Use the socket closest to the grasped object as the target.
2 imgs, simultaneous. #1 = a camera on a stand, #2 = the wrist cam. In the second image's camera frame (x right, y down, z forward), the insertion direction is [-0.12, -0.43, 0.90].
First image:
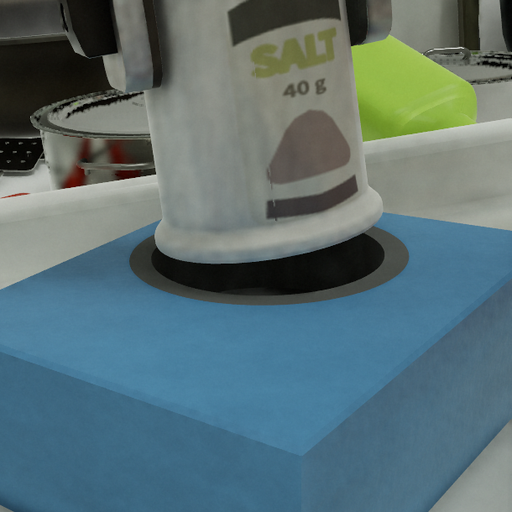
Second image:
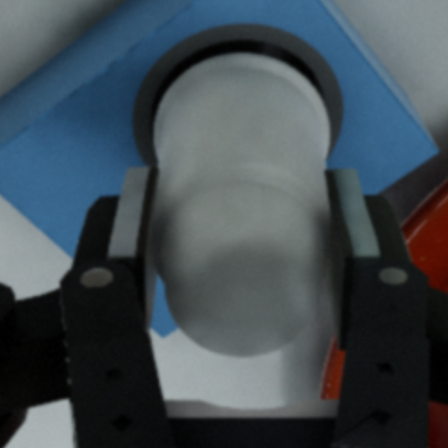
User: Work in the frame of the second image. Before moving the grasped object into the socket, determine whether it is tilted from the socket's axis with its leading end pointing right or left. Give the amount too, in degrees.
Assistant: 5° right
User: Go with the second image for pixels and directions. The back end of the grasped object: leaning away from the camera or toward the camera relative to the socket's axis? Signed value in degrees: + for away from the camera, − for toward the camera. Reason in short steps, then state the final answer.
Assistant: If it were straight, the grasped object would be seen about 31° from end-on
It's seen about 26° from end-on
Its back end leans 31 - 26 = 5° toward the camera, so its leading end points away from the camera
Answer: -5
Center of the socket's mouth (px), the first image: (265, 252)
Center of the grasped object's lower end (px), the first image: (266, 228)
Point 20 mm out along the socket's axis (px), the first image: (264, 155)
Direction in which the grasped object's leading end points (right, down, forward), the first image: [0.20, 0.92, 0.33]
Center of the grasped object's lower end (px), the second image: (241, 132)
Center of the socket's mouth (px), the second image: (239, 120)
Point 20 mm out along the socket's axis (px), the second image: (247, 161)
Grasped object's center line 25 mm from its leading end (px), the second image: (242, 180)
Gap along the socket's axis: 5.3 mm
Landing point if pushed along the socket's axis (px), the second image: (239, 122)
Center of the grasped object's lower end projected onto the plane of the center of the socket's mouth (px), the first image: (266, 253)
